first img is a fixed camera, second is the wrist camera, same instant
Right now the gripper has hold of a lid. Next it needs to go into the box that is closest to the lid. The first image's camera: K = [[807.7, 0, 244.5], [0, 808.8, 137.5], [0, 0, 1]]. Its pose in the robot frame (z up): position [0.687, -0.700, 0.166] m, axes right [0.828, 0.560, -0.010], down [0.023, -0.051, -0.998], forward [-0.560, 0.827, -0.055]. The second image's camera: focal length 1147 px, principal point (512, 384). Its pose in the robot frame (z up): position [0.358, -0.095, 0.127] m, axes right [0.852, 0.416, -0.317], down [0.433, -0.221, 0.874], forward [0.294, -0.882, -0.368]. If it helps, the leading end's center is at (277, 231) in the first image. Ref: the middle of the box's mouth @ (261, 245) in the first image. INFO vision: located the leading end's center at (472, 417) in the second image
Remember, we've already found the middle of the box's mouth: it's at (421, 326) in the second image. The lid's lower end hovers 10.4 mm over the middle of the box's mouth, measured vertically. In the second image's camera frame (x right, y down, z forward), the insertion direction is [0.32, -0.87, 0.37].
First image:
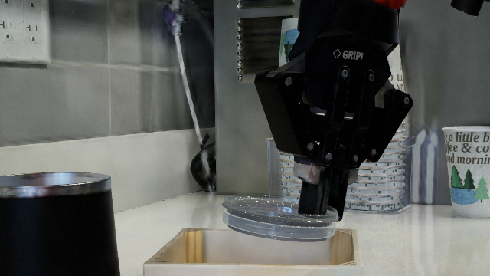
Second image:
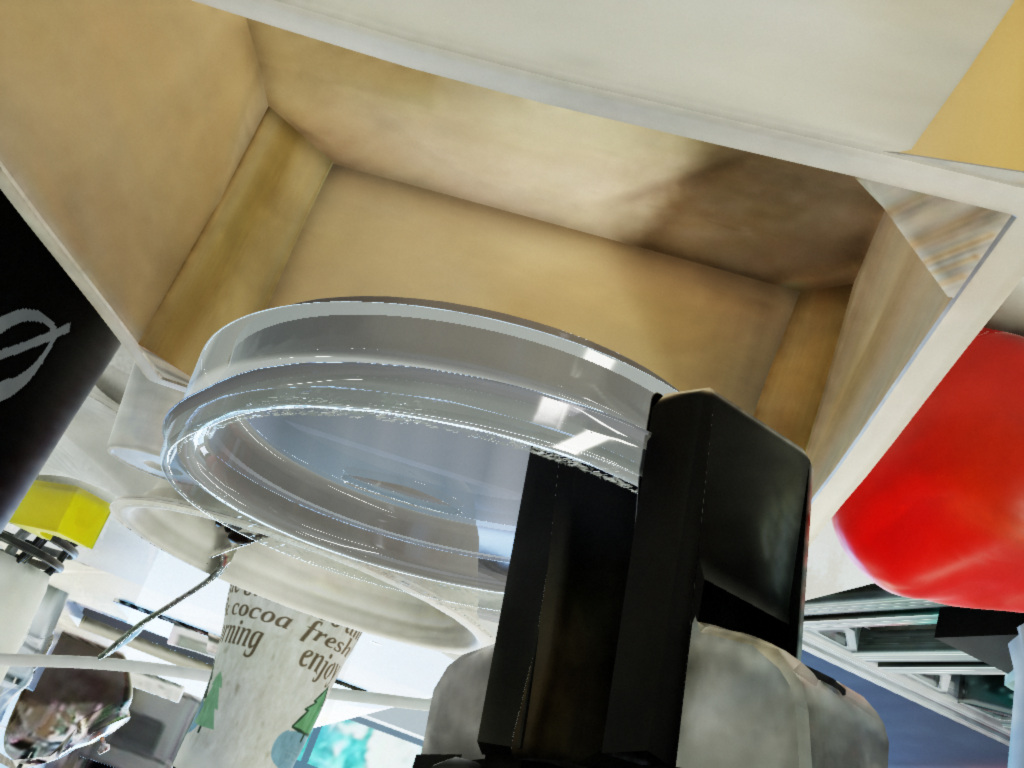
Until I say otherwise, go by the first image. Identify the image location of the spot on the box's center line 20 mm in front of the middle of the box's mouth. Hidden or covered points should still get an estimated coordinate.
(261, 216)
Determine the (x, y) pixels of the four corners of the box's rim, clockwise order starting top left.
(150, 263), (188, 229), (352, 231), (355, 266)
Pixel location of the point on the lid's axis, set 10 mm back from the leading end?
(279, 216)
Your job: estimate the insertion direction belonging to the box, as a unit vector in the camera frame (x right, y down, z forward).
[0.01, 1.00, 0.06]
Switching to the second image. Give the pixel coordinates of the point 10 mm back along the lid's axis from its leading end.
(457, 483)
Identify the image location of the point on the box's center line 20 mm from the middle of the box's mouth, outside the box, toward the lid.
(370, 450)
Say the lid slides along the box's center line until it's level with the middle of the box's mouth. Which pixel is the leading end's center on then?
(496, 353)
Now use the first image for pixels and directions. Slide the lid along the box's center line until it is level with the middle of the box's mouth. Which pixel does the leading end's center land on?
(277, 246)
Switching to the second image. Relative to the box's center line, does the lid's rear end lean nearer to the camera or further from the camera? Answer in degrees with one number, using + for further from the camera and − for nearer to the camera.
-2
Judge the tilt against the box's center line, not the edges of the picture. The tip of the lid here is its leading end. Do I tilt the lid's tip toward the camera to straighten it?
Yes.
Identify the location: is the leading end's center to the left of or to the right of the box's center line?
Right
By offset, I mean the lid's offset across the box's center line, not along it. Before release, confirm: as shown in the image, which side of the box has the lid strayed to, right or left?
Right
